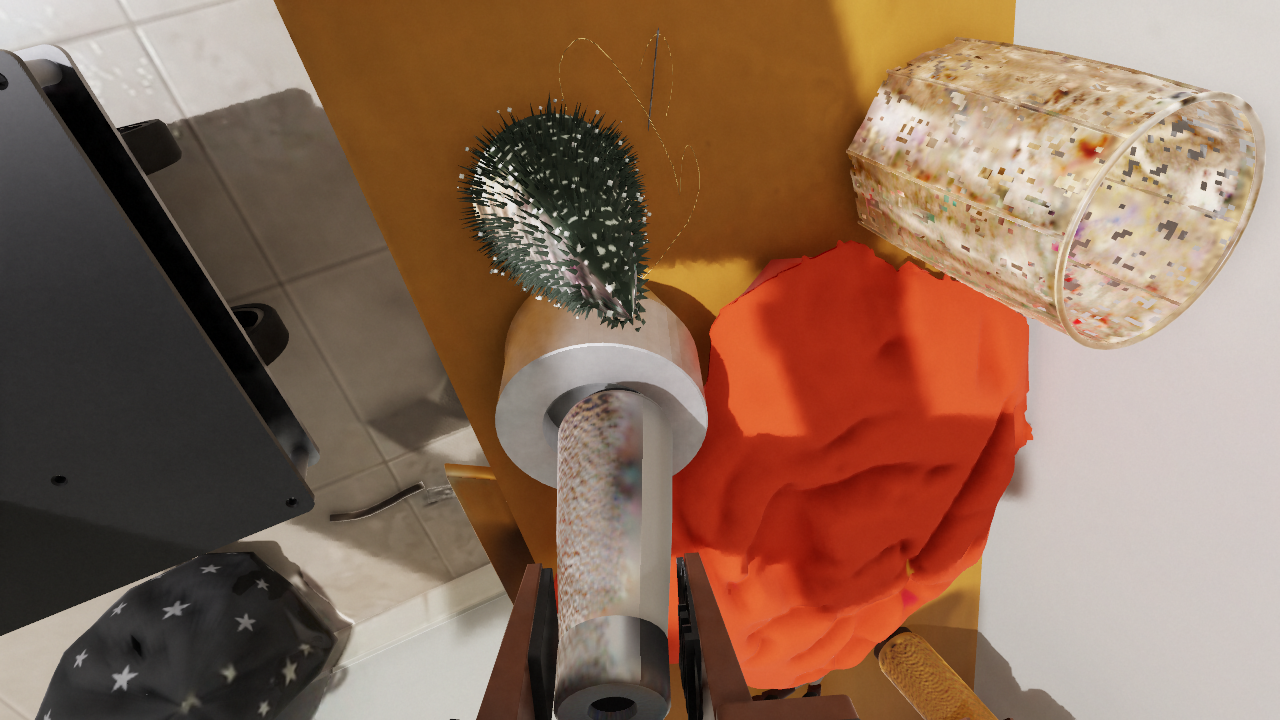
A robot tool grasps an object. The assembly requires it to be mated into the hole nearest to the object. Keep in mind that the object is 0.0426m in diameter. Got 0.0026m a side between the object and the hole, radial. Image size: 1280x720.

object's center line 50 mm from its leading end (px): (615, 521)
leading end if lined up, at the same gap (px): (602, 437)
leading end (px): (615, 419)
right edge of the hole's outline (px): (661, 427)
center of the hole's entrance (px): (602, 428)

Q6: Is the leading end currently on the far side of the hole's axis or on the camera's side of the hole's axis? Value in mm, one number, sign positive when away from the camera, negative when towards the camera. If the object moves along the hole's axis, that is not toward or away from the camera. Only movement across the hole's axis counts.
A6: -10.1

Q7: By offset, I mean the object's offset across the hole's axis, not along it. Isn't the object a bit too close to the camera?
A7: Yes
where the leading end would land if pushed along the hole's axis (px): (615, 409)

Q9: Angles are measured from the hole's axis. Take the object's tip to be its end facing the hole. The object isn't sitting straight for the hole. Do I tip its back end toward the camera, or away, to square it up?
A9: Away

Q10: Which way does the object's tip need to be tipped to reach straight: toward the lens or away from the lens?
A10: Toward the lens, by 2.4°.
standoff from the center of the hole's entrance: 5.3 mm
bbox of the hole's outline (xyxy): [542, 383, 661, 468]

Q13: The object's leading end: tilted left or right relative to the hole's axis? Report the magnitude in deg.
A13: right, 0.6°
